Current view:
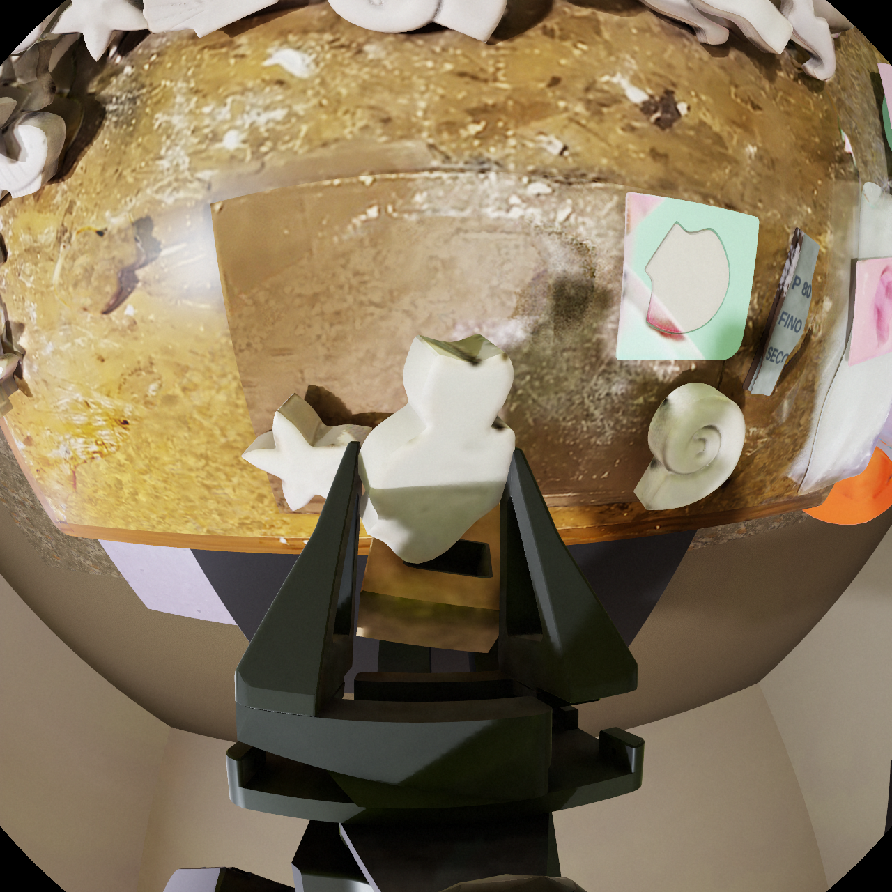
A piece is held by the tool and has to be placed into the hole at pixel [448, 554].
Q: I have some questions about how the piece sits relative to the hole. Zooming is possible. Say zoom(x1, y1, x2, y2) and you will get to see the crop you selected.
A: zoom(240, 280, 670, 710)
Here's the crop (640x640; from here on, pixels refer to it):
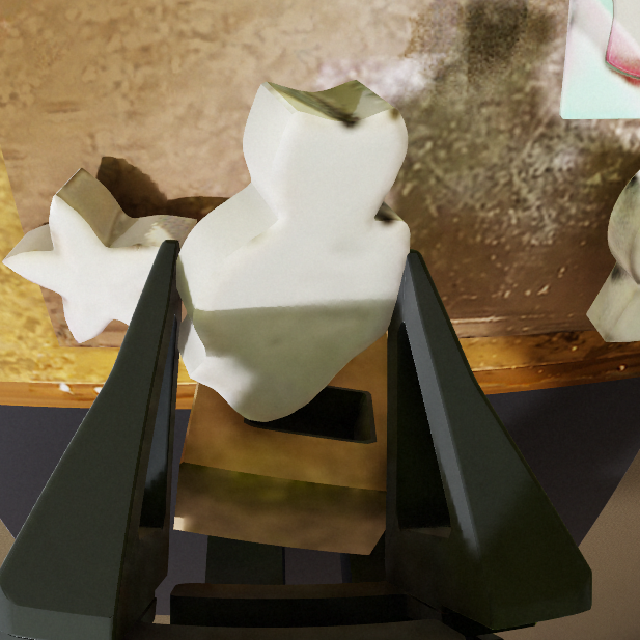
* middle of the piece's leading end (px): x=259, y=401
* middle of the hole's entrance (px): x=310, y=408
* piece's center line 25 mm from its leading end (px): x=277, y=330
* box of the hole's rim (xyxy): [246, 374, 371, 442]
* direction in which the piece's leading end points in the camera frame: [-0.22, 0.81, 0.55]

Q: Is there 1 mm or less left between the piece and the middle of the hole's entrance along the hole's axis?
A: no
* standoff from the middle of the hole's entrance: 4.0 mm
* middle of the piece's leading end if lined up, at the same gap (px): x=313, y=398
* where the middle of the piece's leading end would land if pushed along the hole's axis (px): x=256, y=411

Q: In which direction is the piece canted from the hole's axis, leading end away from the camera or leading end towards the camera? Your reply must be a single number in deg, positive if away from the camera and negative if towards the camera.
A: +1

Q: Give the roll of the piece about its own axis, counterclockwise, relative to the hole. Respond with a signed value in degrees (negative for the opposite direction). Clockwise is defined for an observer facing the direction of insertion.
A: +25

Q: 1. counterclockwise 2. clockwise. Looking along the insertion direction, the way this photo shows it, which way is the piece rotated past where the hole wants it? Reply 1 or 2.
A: 1

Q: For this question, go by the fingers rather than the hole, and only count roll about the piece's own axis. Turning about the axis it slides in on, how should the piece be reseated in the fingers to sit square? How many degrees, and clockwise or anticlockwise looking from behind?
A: 20 degrees clockwise

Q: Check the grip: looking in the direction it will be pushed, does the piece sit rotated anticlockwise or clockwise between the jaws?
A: It sits rotated anticlockwise between the jaws.

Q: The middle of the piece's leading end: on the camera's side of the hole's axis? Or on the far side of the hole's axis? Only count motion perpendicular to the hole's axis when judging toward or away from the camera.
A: camera's side

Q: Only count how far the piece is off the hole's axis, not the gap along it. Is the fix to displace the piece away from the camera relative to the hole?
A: Yes

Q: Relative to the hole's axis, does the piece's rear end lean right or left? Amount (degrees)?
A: 1 degree right
